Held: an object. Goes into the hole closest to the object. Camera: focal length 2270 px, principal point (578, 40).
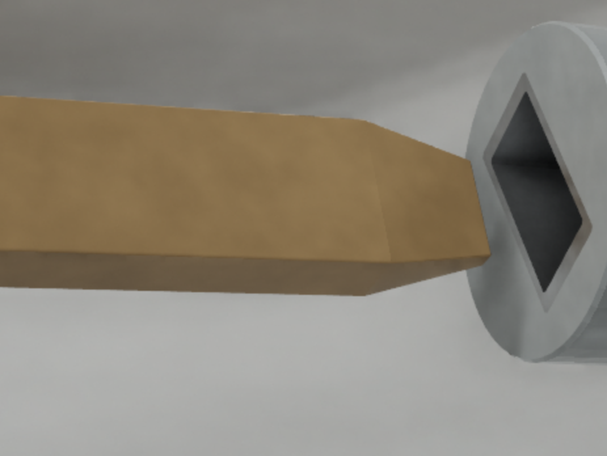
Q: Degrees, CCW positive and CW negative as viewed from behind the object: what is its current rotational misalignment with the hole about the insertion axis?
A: -16°

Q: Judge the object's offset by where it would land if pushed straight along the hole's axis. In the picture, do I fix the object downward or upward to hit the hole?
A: Fix it upward in the picture.

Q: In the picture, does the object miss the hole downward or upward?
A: It misses downward in the picture.

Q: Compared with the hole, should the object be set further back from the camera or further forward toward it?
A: Further forward

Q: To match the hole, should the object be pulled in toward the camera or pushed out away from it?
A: Pulled in
